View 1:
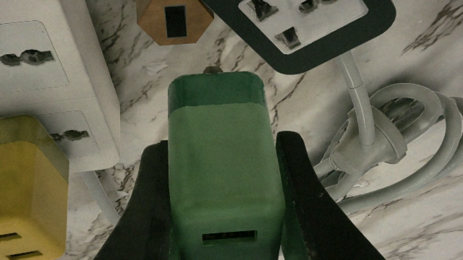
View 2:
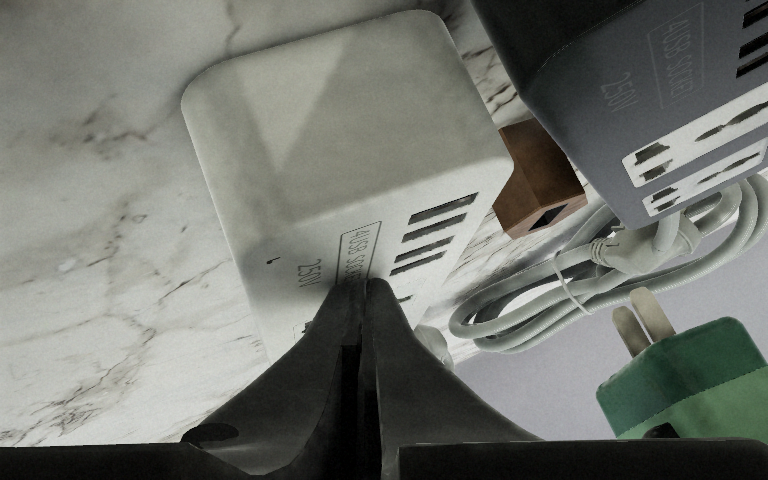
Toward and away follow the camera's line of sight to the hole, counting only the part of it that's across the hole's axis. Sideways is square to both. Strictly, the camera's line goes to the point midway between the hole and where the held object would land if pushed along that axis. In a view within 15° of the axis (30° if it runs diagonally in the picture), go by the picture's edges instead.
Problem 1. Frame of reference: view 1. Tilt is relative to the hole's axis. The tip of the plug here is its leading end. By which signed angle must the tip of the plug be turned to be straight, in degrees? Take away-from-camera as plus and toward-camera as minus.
-8°
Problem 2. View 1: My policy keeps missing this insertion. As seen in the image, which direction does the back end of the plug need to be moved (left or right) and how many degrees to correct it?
Right, 2 degrees
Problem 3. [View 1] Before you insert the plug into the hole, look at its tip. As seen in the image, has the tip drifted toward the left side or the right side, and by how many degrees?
The right side, 2 degrees
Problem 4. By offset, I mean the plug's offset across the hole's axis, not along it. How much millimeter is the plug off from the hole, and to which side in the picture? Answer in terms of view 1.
9.9 mm to the right
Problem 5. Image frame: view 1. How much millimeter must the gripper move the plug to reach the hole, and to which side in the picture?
9.9 mm to the left
